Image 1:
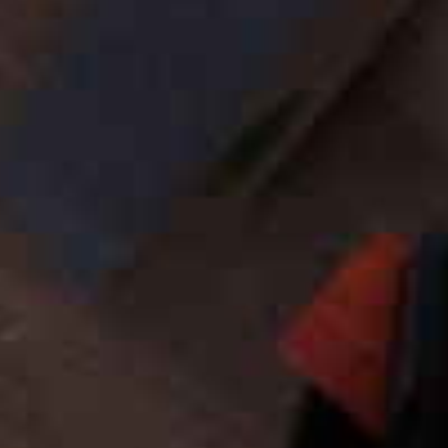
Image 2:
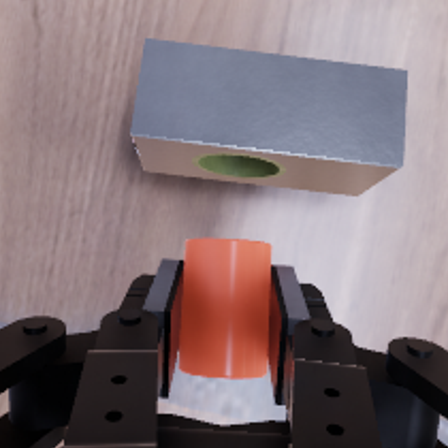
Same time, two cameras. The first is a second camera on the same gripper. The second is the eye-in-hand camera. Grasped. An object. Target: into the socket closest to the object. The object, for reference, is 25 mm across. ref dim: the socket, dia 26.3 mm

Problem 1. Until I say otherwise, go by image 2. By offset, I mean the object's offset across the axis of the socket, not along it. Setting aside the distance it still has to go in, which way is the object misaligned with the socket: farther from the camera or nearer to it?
Nearer

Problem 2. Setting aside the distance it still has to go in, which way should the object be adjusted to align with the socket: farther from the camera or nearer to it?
Farther

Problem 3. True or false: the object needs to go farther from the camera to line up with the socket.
True

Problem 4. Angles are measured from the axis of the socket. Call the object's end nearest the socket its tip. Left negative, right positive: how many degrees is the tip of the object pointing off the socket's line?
-3.7°

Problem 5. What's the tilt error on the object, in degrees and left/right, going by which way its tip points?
3.7° left

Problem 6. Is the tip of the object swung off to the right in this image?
No.
